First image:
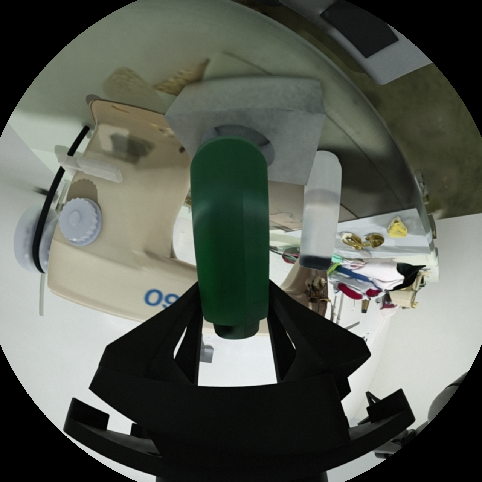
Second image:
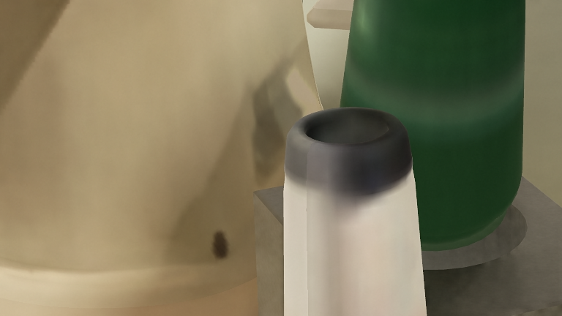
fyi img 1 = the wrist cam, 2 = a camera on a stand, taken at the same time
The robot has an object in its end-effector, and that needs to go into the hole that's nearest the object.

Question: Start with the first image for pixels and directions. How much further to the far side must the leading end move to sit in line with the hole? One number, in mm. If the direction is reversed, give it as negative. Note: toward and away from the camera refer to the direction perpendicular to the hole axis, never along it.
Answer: -1.2
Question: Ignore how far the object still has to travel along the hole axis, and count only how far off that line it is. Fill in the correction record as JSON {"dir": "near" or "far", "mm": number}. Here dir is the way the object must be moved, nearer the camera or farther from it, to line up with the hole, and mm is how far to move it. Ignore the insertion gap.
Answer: {"dir": "near", "mm": 1.2}
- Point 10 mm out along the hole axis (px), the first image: (234, 161)
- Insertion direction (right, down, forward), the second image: [0.03, 0.91, 0.41]
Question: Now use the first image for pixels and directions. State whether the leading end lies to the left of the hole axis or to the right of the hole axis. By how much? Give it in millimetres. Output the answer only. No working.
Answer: Left, 5.3 mm
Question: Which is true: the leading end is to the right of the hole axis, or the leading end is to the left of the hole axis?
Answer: Left
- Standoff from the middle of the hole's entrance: 6.9 mm
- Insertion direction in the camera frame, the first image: [0.20, -0.96, 0.19]
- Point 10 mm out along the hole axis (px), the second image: (429, 193)
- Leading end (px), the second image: (424, 196)
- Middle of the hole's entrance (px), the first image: (237, 151)
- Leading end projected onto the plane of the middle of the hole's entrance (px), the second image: (424, 217)
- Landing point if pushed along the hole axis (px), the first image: (230, 150)
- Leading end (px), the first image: (228, 157)
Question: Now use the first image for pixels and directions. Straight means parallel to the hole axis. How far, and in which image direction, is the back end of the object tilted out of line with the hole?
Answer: 15° to the right
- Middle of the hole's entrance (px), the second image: (429, 224)
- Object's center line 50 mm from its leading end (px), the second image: (435, 56)
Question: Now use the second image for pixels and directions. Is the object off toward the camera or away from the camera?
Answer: away from the camera
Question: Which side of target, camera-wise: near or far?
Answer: Far.
